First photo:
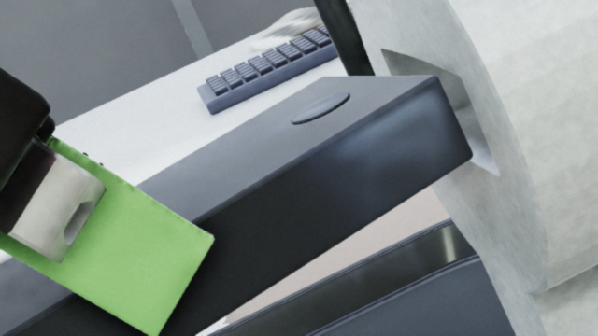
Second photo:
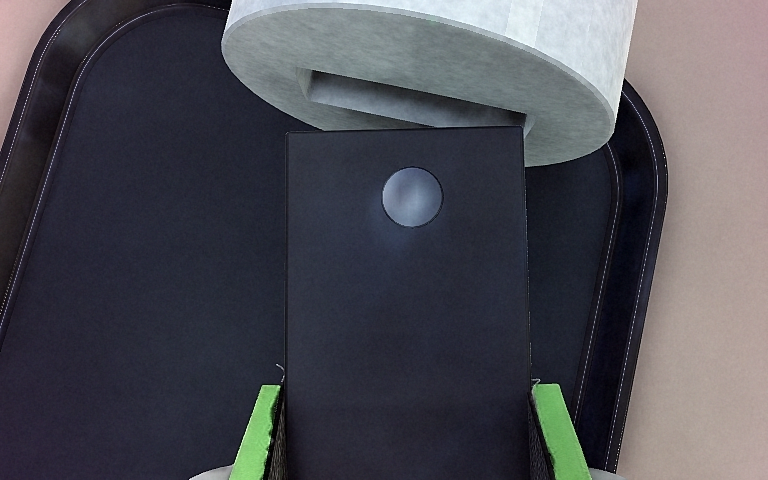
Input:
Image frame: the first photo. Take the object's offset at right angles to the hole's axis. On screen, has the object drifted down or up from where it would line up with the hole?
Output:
Up
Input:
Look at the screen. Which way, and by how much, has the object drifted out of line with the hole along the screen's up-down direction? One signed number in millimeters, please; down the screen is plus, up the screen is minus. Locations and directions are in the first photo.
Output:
-2.6 mm
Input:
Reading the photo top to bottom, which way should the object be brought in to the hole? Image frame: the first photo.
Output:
Toward the bottom
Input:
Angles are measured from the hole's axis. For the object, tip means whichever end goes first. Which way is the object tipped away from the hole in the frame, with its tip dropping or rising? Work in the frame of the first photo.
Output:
rising
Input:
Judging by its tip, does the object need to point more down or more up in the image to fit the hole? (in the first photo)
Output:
down
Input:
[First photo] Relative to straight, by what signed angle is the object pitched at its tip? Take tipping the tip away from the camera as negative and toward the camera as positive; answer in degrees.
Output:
-12°
